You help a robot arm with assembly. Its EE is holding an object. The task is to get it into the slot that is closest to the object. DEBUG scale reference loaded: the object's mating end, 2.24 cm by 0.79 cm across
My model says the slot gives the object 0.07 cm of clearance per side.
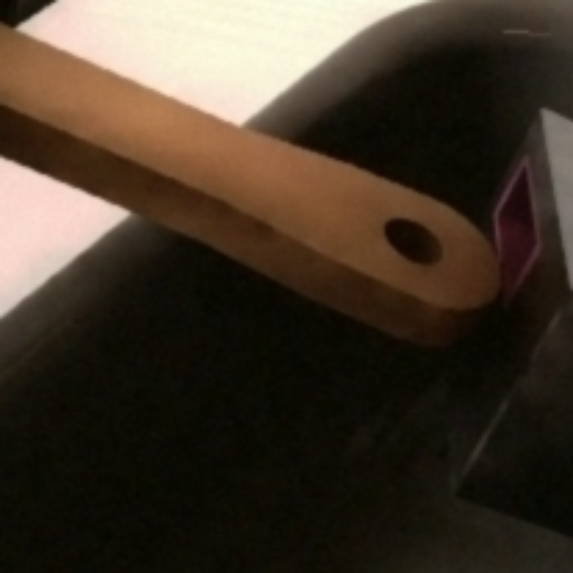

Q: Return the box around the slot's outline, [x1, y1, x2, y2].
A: [497, 163, 537, 298]
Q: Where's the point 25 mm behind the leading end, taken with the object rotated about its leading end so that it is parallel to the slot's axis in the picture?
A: [323, 231]
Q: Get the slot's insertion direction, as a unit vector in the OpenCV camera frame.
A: [0.89, 0.33, 0.33]
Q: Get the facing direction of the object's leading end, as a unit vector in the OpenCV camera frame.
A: [0.88, 0.34, 0.34]
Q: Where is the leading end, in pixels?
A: [489, 297]
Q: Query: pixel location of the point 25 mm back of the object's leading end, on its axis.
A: [325, 228]
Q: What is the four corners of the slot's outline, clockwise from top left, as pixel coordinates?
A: [525, 163], [537, 244], [506, 298], [497, 215]
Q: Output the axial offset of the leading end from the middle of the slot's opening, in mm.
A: 1
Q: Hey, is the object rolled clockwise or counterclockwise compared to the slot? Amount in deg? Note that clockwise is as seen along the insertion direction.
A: 10° clockwise
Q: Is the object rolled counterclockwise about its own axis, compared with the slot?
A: No
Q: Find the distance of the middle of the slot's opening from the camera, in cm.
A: 23.5 cm
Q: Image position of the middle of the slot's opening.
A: [516, 229]
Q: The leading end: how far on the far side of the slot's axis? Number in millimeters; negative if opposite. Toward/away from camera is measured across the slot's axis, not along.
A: -5
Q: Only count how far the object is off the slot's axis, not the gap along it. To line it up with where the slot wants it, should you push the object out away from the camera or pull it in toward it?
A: Push out
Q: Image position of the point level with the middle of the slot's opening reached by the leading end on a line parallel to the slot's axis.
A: [497, 301]
